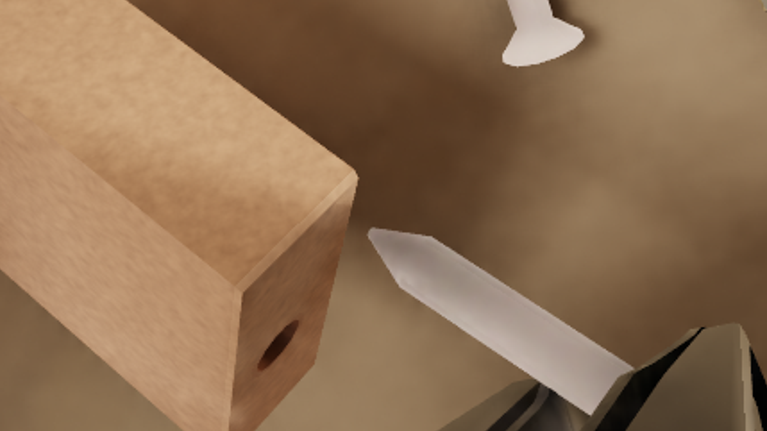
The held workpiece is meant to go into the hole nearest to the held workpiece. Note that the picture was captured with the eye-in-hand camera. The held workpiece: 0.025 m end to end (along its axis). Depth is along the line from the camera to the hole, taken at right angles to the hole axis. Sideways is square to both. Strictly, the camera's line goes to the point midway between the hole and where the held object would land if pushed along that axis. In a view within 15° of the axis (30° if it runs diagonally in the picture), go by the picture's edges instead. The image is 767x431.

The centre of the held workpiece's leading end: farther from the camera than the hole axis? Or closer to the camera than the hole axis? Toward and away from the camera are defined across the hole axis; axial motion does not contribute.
closer

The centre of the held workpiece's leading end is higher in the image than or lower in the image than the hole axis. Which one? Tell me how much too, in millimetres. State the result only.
higher, 11.0 mm

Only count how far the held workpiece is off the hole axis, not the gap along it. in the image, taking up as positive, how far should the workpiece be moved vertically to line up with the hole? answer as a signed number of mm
-11.0 mm

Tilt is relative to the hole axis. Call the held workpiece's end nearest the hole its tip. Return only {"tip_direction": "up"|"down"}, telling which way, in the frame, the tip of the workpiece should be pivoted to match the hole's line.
{"tip_direction": "up"}

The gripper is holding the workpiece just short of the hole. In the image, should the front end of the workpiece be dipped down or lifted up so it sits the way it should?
up

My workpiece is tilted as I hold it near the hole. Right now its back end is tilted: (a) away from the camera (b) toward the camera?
b

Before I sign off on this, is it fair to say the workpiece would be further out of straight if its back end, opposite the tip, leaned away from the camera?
No
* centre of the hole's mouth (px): (278, 345)
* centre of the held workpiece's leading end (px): (370, 231)
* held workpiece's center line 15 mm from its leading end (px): (544, 347)
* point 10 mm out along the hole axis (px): (376, 426)
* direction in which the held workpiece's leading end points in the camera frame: [-0.81, -0.48, 0.34]
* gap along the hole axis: 2.3 mm
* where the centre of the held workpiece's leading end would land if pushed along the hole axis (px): (346, 213)
